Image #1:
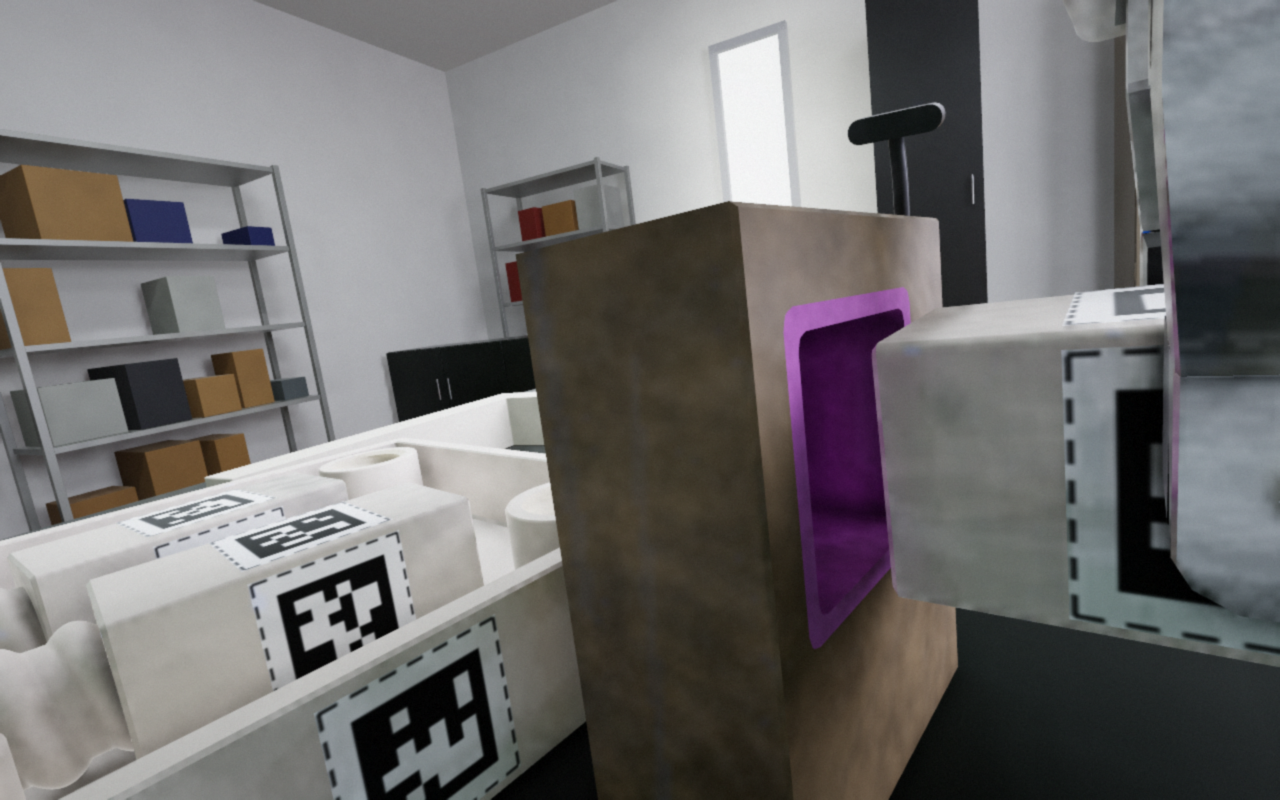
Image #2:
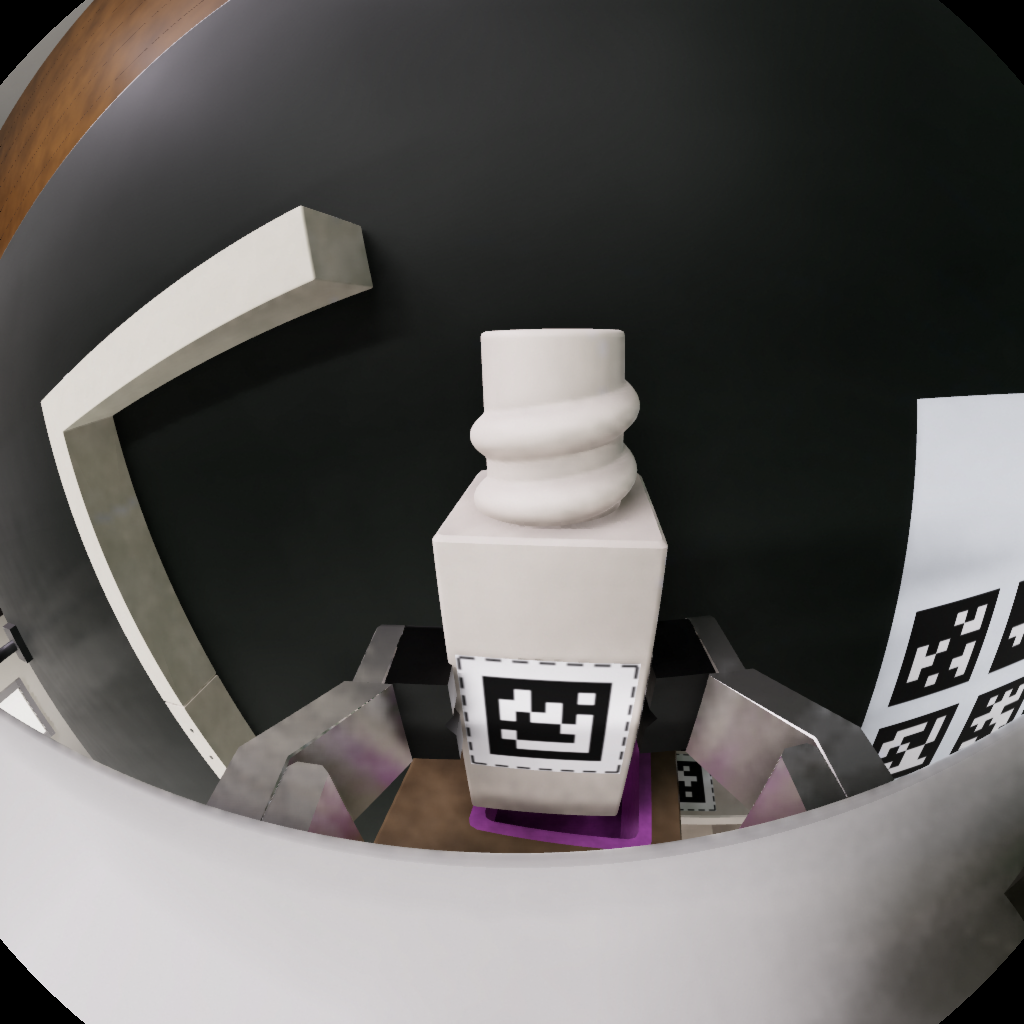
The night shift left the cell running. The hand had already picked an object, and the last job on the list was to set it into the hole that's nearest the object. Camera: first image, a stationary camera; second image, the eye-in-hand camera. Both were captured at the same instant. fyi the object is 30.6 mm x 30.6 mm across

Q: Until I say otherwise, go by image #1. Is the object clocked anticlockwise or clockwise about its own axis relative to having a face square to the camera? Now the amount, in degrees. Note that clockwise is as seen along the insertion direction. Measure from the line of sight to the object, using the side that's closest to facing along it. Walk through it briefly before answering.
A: Across its leading end, its midline runs from (905, 323) to (922, 543)
Square to the camera, that would run from (914, 323) to (913, 553)
So it's rolled about 18° anticlockwise
Answer: anticlockwise, 18°

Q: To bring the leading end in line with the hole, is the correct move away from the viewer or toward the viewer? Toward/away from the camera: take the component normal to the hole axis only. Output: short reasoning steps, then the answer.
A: Image #1: leading end at (914, 437), hole at (866, 445)
Image #2: leading end at (550, 760), hole at (569, 773)
Let g be the gap along the axis, d the offset away from image #1's camera, and s the offset downward in image #1
s ≈ -1.4 mm
In image #1 it looks 5.7 mm out along the axis: 0.93 g + 0.36 d = 5.7
In image #2 it looks -4.9 mm across the axis (right is positive): -0.98 d + 0.21 s = -4.9
Solving: g = 4.3 mm, d = 4.7 mm
Answer: toward

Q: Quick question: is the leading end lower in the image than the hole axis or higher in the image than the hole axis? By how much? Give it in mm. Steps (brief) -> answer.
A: Leading end at (914, 437), hole at (866, 445)
Gap along the axis ≈ 4.3 mm
Pushed straight in, it lands at (880, 435)
Its miss has a component of 10.8 px toward the top of the picture
Scale that way ≈ 7.54 px/mm
Offset = 10.8 / 7.54 = 1.4 mm
Answer: higher, 1.4 mm

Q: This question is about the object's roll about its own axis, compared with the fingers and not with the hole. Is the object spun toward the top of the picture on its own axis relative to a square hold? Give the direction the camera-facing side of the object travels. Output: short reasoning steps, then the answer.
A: Across its leading end, its midline runs from (905, 323) to (922, 543)
Square in the fingers, that would run from (901, 326) to (925, 536)
So it's rolled about 7° toward the top of the picture
Answer: yes

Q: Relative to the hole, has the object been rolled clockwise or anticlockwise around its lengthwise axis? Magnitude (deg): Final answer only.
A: anticlockwise, 3°

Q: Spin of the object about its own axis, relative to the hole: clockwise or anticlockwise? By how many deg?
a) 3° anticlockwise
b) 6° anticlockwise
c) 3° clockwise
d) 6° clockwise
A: a

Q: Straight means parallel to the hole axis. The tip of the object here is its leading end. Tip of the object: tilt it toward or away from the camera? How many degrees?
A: Away, 4°

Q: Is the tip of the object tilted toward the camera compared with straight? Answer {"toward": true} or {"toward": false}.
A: {"toward": true}
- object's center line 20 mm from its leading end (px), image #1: (1108, 442)
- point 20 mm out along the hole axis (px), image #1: (1052, 457)
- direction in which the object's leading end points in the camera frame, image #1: [-0.78, 0.01, 0.62]
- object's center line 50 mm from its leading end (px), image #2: (554, 570)
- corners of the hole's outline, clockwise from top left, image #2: (513, 714), (638, 730), (638, 839), (482, 819)
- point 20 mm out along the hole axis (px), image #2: (580, 717)
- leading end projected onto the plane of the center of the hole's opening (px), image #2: (548, 770)

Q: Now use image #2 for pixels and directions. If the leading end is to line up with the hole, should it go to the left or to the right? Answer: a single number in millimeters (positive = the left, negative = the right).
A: -4.9

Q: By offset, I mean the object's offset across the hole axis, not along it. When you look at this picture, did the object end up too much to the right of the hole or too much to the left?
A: left
